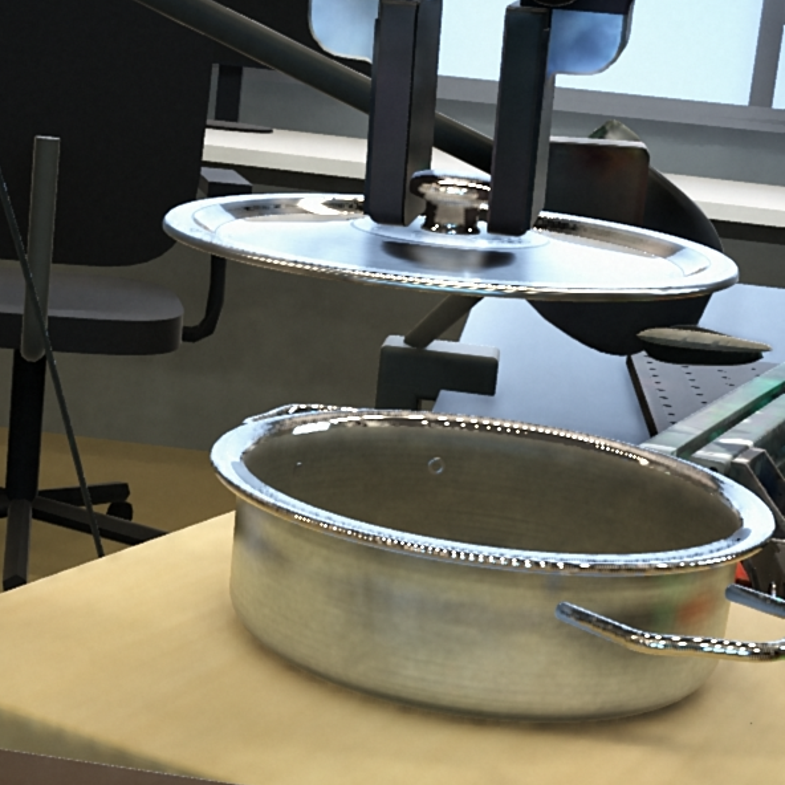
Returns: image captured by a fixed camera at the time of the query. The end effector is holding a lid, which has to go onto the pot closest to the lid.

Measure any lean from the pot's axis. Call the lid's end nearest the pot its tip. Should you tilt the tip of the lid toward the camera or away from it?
toward
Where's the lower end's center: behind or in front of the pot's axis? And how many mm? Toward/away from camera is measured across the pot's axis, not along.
Behind, 0.8 mm
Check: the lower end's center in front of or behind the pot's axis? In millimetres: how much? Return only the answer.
Behind, 0.8 mm
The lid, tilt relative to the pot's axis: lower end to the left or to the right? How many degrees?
Right, 1 degree
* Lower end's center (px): (448,251)
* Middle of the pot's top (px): (490,474)
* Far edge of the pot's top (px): (493,416)
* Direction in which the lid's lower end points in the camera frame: [-0.08, 0.97, 0.24]
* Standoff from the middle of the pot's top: 38.3 mm
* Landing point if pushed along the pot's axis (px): (423,465)
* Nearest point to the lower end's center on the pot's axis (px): (518,260)
